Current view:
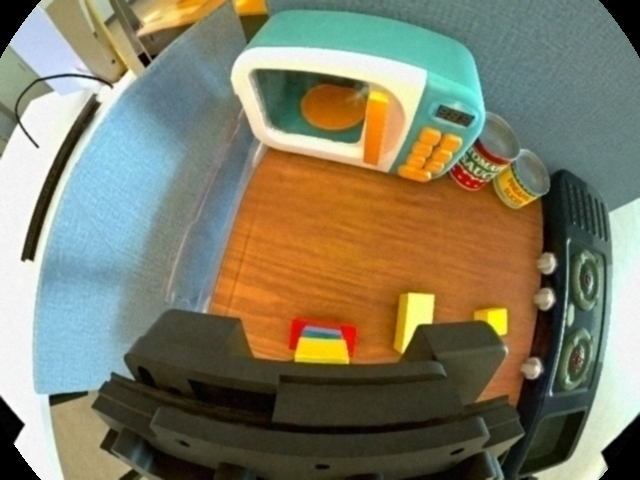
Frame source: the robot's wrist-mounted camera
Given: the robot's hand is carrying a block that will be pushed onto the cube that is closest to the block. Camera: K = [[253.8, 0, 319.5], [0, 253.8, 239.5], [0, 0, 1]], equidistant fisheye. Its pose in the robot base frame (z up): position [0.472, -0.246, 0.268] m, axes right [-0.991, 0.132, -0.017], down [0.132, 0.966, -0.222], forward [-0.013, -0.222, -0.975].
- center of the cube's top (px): (319, 352)
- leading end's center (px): (320, 357)
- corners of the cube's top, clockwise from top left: (301, 329), (343, 335), (337, 373), (296, 368)
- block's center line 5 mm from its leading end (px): (320, 360)
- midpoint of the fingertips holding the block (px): (318, 365)
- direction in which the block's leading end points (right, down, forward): [0.01, 0.02, 1.00]
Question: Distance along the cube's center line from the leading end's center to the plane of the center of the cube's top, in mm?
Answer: Can't tell exactly when looking along the axis: probably 0 to 16 mm. A look from the side would help.
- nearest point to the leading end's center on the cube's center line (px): (319, 355)
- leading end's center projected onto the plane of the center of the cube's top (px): (320, 354)
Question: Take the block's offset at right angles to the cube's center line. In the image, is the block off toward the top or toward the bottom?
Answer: Bottom
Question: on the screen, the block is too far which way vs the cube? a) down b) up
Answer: a
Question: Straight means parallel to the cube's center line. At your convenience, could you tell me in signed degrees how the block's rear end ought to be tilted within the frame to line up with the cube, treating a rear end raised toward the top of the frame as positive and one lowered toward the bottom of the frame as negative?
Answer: +11.9°
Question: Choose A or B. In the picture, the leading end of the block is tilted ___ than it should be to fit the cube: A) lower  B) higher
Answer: B
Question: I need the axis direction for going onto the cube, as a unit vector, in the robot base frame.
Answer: [0.00, 0.00, -1.00]
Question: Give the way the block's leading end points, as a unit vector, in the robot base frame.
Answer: [-0.02, -0.21, -0.98]
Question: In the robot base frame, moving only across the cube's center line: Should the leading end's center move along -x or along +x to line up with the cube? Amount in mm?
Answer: 0.6 mm +x
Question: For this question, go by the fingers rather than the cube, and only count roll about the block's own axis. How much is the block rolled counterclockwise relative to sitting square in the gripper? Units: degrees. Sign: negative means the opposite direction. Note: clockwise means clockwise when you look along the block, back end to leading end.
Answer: -1.0
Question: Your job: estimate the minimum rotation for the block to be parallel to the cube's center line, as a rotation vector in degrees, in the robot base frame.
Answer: [12, -1, 0]
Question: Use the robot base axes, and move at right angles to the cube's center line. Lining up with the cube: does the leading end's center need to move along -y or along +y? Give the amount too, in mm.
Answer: 1.9 mm -y
